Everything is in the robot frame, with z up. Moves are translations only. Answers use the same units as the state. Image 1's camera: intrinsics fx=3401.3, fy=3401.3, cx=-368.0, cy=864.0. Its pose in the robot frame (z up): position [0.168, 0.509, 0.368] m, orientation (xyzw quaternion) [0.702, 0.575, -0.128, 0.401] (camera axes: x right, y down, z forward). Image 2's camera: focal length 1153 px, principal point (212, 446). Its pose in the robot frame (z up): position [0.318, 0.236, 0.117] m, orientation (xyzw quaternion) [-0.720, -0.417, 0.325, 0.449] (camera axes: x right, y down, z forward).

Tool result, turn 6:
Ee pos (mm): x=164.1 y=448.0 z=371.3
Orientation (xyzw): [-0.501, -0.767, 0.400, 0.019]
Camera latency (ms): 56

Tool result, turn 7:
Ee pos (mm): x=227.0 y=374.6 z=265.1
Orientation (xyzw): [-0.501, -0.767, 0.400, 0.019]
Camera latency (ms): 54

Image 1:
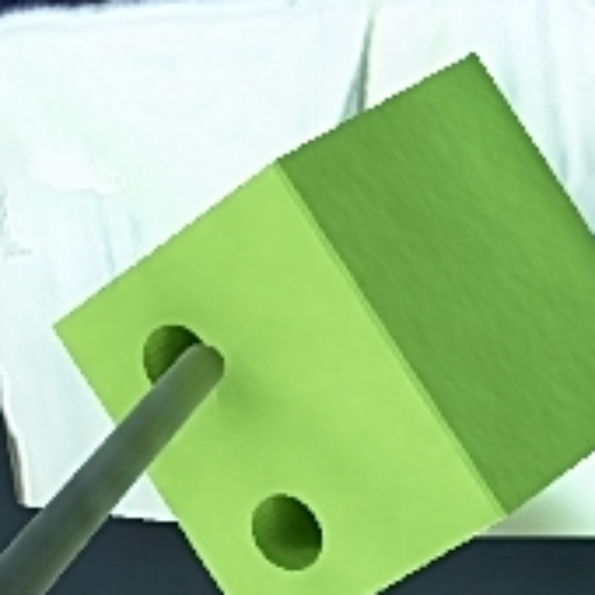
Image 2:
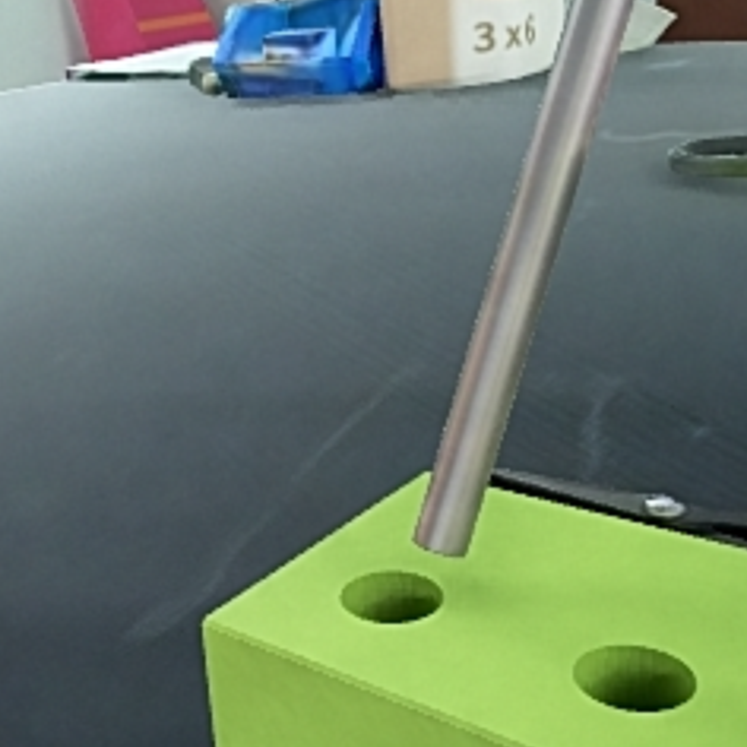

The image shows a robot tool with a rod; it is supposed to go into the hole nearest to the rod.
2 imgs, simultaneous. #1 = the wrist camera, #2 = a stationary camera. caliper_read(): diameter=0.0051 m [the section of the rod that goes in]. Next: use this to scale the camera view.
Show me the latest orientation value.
[-0.501, -0.767, 0.400, 0.019]
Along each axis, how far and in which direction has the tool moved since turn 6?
x=62.9 y=-73.4 z=-106.2
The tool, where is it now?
x=227.0 y=374.6 z=265.1
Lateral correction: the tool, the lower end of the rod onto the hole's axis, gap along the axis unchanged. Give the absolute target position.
x=227.1 y=369.3 z=265.1
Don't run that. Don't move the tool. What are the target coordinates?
x=227.0 y=374.6 z=265.1
